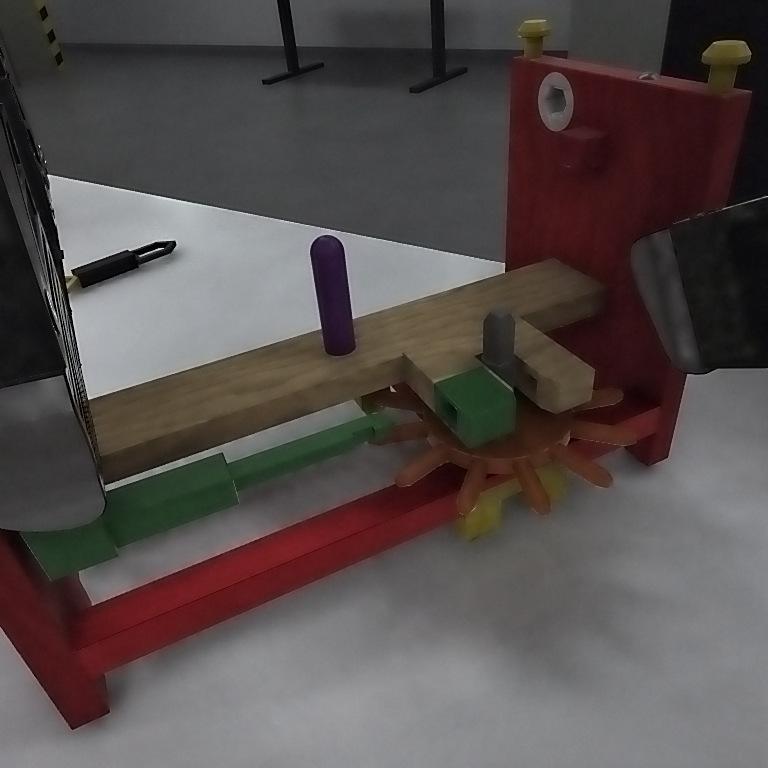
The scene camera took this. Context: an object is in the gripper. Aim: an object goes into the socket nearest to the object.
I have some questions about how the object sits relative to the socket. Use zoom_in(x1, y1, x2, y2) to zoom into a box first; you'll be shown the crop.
zoom_in(250, 330, 480, 560)
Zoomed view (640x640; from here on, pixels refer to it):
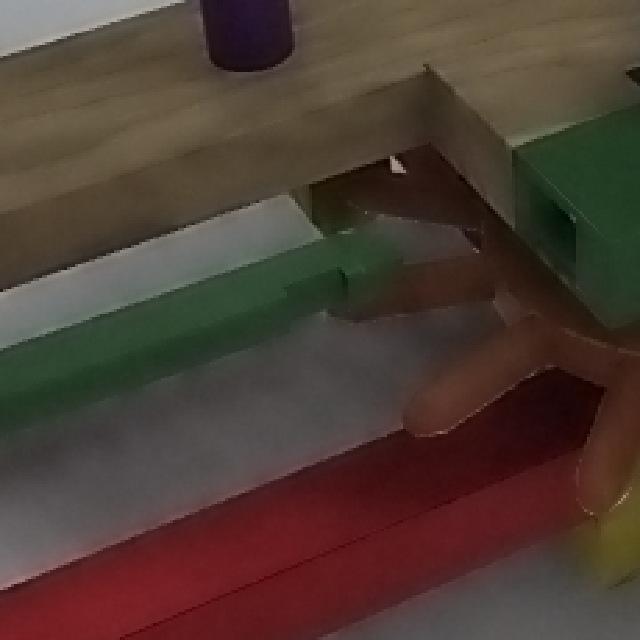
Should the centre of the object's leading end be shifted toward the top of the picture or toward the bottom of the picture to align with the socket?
Down
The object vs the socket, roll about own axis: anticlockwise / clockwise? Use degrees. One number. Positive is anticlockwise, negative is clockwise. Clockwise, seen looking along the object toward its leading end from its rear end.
-6
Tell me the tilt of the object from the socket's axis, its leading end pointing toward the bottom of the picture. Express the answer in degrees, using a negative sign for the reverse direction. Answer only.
2
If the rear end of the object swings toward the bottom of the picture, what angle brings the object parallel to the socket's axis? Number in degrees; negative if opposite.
2
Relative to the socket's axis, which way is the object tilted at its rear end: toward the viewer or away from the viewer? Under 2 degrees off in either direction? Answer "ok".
ok
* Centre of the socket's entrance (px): x=552, y=230
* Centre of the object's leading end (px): x=400, y=252
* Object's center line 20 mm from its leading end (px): x=159, y=337
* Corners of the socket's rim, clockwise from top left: x=532, y=185, x=572, y=225, x=573, y=276, x=534, y=235
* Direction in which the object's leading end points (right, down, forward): [0.90, -0.30, 0.30]
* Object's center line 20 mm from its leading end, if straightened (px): x=162, y=344
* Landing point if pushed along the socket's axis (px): x=546, y=196
